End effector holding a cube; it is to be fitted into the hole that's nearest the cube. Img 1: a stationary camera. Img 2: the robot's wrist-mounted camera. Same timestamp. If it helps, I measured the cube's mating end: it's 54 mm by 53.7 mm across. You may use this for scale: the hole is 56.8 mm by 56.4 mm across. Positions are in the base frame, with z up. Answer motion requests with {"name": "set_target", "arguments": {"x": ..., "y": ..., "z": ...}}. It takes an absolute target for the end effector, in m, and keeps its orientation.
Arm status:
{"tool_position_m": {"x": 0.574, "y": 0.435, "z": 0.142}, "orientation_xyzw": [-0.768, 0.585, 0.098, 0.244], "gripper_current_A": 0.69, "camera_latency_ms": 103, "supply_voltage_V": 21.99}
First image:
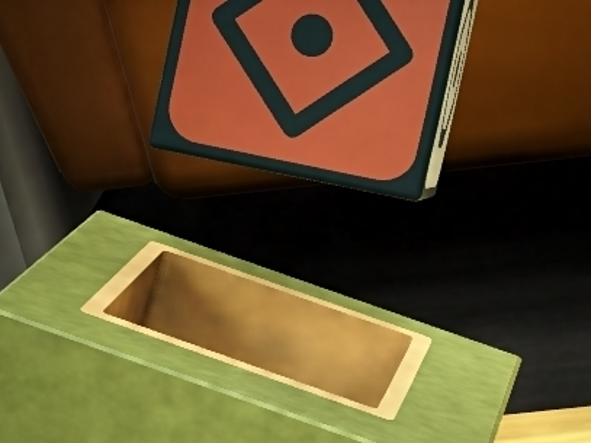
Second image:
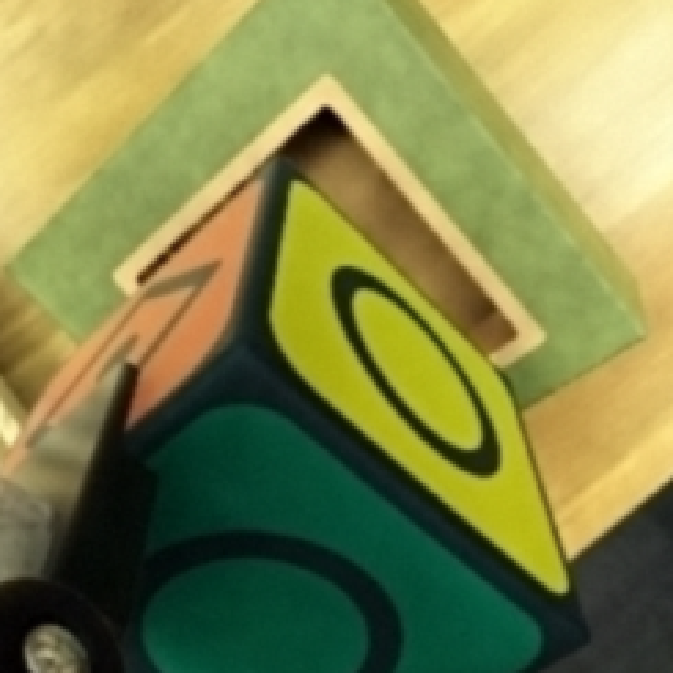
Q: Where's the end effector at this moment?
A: {"x": 0.574, "y": 0.435, "z": 0.142}
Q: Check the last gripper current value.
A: 0.69 A
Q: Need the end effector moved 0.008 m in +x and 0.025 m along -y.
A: {"name": "set_target", "arguments": {"x": 0.582, "y": 0.410, "z": 0.142}}
